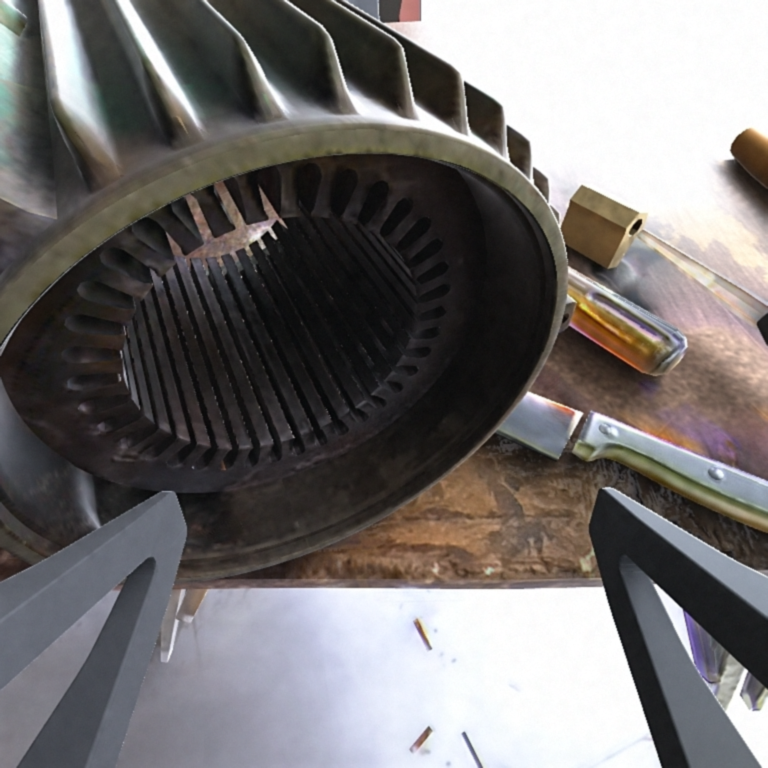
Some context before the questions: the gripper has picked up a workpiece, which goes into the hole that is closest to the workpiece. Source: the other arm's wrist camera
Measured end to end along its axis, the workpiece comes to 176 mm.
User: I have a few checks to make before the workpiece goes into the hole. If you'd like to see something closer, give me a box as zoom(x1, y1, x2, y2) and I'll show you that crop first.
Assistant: zoom(610, 200, 710, 300)
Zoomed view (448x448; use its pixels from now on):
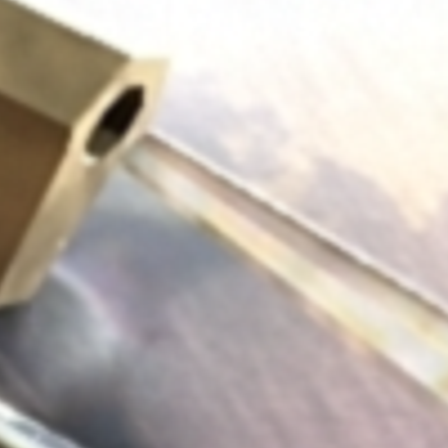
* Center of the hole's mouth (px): (114, 124)
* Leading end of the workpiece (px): (140, 149)
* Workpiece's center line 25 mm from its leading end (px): (280, 246)
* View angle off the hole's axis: 68°
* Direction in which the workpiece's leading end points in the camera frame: [-0.43, -0.70, 0.58]
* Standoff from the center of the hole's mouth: 3.4 mm
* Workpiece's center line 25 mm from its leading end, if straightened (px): (303, 233)
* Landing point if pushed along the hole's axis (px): (118, 138)

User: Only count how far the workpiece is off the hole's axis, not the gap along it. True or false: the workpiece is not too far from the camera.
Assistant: False

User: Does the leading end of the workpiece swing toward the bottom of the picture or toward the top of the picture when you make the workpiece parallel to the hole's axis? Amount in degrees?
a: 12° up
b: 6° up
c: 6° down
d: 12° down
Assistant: c

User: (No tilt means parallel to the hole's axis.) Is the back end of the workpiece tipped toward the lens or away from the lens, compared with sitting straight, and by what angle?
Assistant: Toward the lens, 8°

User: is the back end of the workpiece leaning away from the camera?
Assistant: no
